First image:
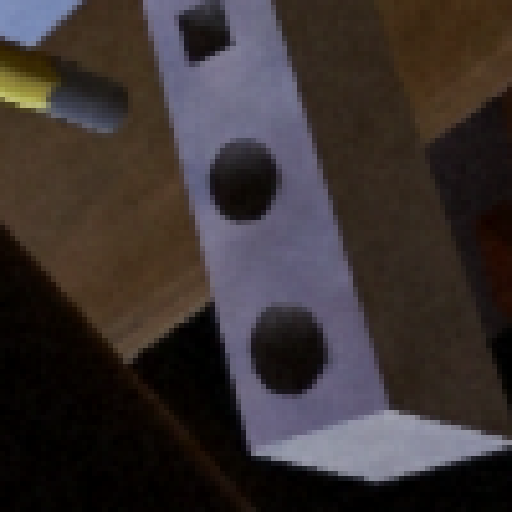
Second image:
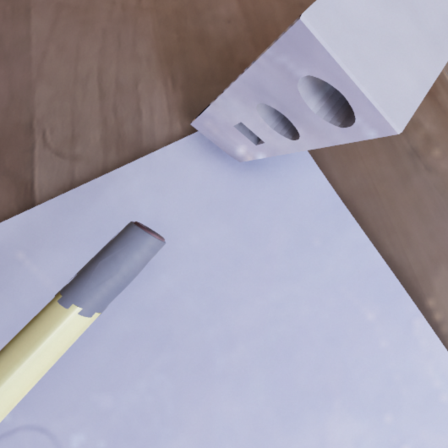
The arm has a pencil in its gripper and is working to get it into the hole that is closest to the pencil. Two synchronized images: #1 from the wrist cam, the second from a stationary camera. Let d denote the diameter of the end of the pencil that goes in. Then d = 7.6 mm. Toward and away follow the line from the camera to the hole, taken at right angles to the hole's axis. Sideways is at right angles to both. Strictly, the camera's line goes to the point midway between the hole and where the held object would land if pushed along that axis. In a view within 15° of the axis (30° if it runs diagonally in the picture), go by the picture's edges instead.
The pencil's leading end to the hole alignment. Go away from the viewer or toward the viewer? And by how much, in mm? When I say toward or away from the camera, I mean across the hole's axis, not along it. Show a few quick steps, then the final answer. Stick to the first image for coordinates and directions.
The first image: leading end at (110, 106), hole at (243, 180)
The second image: leading end at (151, 230), hole at (278, 122)
Let g be the gap along the axis, d the offset away from the first image's camera, and s the offset downward in the first image
s ≈ -3.6 mm
In the first image it looks 18.3 mm out along the axis: 0.62 g + 0.79 d + 0.01 s = 18.3
In the second image it looks 30.8 mm out along the axis: 0.94 g + 0.24 d - 0.25 s = 30.8
Solving: g = 32.4 mm, d = -2.2 mm
Final answer: Away, 2.2 mm
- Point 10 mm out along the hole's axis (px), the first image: (198, 164)
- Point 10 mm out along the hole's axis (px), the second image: (249, 154)
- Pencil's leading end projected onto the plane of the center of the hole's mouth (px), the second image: (262, 111)
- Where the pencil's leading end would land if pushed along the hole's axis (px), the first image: (262, 160)
